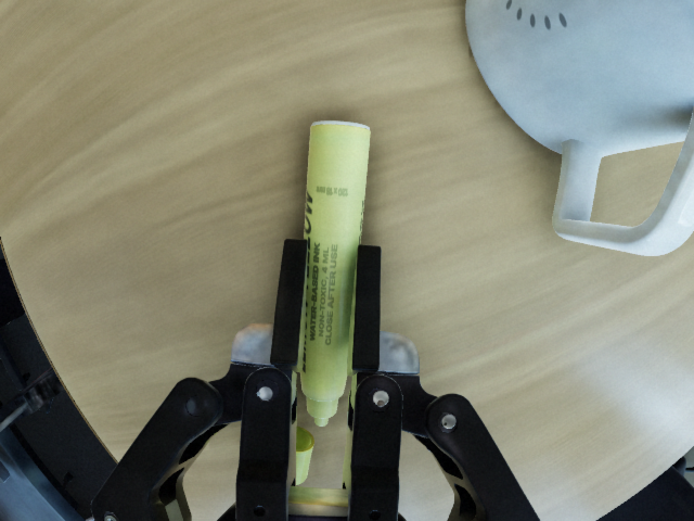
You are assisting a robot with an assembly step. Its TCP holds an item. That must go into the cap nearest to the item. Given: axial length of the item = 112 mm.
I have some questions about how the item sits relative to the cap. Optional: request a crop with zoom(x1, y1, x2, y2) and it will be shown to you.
zoom(280, 340, 400, 460)
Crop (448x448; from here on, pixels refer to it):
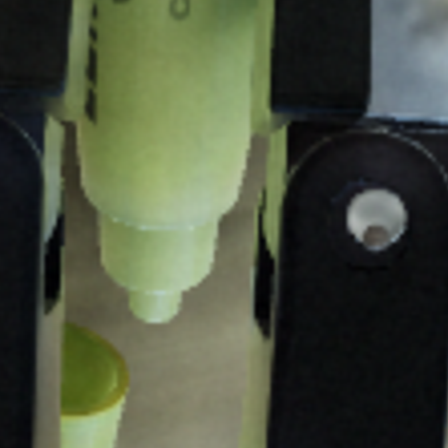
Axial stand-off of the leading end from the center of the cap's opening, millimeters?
8.4 mm
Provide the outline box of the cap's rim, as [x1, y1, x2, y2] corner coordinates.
[3, 327, 116, 406]
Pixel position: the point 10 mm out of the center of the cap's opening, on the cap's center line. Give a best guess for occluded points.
(77, 302)
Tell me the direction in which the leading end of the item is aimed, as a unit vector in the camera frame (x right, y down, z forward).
[-0.08, 0.97, 0.25]
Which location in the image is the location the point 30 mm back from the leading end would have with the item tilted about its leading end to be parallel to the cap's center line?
(222, 99)
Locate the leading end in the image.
(153, 320)
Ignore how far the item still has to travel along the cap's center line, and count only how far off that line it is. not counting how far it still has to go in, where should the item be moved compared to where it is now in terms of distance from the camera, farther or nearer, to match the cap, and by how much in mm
nearer, 2.6 mm
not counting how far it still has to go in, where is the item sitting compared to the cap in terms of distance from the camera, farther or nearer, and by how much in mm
farther, 2.6 mm
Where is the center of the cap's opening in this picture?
(60, 365)
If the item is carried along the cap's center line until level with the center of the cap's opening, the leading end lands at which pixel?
(136, 372)
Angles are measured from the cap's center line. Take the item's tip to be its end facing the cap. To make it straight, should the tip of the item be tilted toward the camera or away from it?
The tip should be tilted 3° toward the camera.
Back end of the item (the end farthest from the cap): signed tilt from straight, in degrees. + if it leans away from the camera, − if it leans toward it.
-3°
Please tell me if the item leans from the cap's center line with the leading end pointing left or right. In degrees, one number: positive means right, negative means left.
11
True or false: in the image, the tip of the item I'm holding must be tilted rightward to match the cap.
False
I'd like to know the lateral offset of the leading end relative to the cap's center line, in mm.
8.7 mm
